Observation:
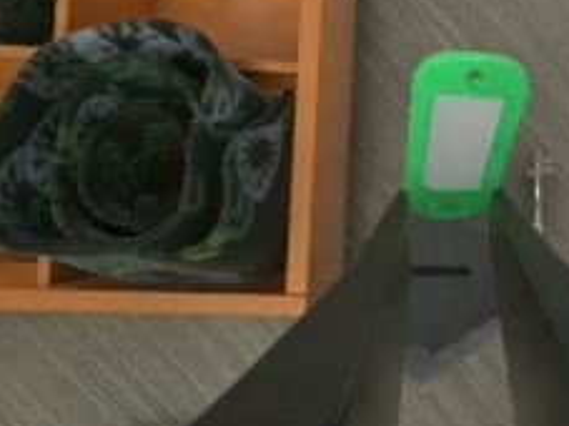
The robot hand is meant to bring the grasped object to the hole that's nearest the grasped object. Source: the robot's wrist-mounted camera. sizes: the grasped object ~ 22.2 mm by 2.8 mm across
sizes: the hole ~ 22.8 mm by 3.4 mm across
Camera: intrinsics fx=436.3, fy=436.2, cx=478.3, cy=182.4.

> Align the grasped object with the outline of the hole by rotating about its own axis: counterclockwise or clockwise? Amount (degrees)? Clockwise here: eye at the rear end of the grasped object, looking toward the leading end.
2 degrees clockwise

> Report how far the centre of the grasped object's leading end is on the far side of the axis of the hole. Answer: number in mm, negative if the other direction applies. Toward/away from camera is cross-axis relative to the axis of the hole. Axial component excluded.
3

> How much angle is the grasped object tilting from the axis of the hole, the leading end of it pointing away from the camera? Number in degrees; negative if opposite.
-2

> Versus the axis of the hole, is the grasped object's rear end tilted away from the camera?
yes

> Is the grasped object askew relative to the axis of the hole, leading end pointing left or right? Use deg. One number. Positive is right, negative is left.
-1
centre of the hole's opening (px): (432, 271)
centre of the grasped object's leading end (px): (445, 215)
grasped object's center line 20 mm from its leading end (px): (455, 165)
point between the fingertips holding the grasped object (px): (446, 197)
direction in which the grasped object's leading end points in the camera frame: [-0.17, 0.63, 0.76]
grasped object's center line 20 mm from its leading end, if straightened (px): (454, 167)
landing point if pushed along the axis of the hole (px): (436, 262)
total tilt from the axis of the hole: 2 degrees
